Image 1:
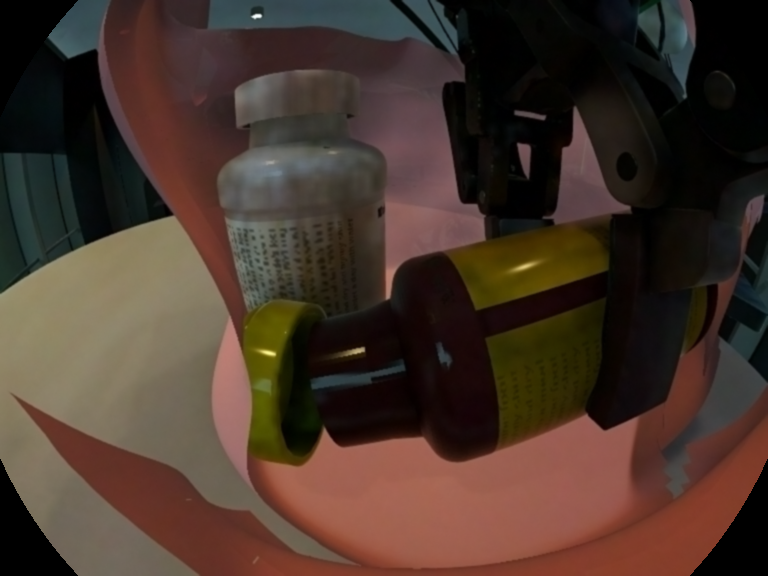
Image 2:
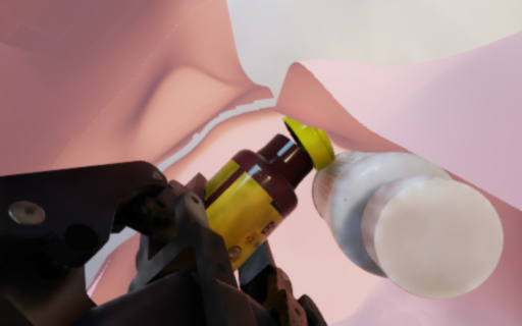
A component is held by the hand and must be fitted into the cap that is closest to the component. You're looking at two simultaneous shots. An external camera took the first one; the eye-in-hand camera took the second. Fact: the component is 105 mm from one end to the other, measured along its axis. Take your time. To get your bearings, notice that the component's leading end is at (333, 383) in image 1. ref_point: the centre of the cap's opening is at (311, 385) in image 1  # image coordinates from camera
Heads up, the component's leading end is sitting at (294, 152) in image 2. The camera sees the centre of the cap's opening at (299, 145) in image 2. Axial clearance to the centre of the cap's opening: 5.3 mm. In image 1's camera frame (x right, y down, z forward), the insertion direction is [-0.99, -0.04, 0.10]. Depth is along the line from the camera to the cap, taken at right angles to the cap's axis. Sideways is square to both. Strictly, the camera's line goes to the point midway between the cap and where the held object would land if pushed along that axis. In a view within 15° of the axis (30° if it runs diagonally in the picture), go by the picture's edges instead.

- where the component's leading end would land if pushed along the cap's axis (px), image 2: (301, 147)
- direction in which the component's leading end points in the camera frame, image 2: [0.71, -0.70, 0.13]
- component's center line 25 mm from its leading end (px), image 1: (436, 360)
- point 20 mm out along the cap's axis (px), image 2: (272, 162)
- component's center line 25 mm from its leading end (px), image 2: (265, 180)
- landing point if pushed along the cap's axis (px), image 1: (313, 380)
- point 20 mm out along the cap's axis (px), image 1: (394, 394)
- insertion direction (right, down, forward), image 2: [0.83, -0.55, -0.10]
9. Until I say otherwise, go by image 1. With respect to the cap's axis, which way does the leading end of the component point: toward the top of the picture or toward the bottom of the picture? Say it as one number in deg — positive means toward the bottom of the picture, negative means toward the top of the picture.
17
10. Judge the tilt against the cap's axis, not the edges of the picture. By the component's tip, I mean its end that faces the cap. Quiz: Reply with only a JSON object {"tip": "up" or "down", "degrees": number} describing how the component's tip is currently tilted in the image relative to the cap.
{"tip": "down", "degrees": 17}
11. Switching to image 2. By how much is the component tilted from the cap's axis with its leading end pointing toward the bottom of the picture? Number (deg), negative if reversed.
-12
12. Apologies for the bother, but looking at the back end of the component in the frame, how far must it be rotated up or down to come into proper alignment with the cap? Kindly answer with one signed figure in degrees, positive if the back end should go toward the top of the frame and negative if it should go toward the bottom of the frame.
+12°
